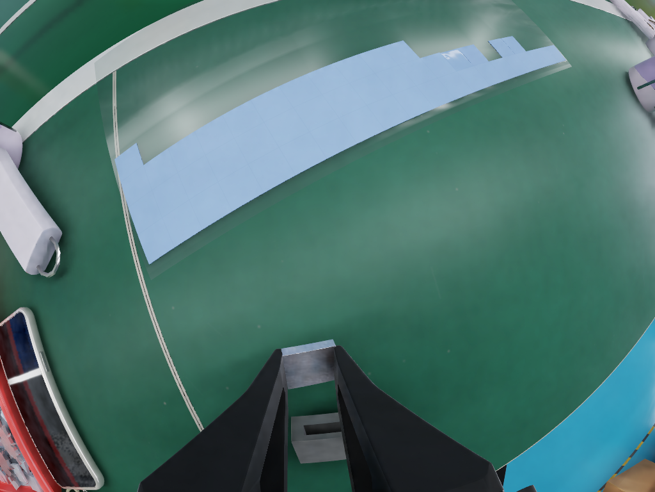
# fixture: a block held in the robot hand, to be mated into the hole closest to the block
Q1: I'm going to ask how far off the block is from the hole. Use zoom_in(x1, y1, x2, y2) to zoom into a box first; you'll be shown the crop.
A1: zoom_in(260, 320, 380, 440)
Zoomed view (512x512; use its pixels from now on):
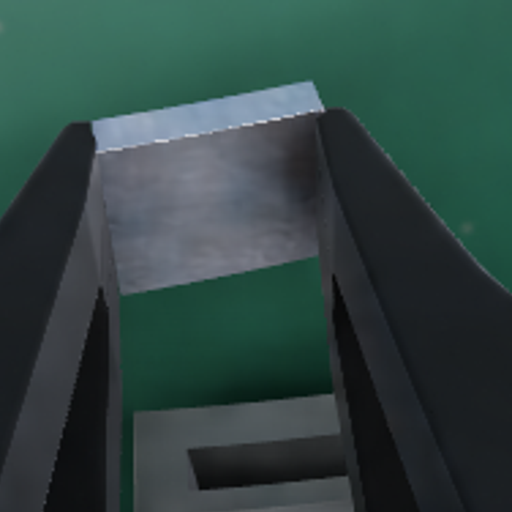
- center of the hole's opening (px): (284, 461)
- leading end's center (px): (219, 261)
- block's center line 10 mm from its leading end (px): (213, 192)
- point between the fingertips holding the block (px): (211, 165)
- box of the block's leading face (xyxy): [114, 225, 325, 296]
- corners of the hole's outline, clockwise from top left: (186, 448), (379, 428), (385, 470), (188, 491)
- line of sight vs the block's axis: 39.3°
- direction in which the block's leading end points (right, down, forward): [0.02, 0.91, 0.42]
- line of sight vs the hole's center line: 28.4°
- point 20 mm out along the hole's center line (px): (268, 369)
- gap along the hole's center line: 31.6 mm
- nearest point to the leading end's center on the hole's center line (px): (257, 305)
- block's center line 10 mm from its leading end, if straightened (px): (206, 195)
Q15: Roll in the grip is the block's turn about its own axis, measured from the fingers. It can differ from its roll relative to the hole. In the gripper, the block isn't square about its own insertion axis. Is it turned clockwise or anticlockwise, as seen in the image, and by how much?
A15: anticlockwise, 10.5°
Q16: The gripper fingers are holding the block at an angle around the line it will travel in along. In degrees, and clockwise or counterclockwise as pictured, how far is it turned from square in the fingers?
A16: 10.5 degrees, counterclockwise
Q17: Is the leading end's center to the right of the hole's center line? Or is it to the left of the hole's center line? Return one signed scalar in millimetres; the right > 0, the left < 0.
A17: -2.7
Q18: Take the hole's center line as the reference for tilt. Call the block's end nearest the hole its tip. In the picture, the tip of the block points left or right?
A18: left
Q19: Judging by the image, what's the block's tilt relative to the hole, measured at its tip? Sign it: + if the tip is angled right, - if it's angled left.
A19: -3.6°
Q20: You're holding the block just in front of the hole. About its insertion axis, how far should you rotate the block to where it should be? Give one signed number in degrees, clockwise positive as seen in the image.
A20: +10.6°
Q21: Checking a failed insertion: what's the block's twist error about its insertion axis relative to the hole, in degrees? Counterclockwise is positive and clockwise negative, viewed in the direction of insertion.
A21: 10.6°
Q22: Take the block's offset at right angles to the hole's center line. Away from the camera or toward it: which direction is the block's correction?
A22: Toward the camera.
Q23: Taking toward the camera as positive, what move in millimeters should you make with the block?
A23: 6.0 mm
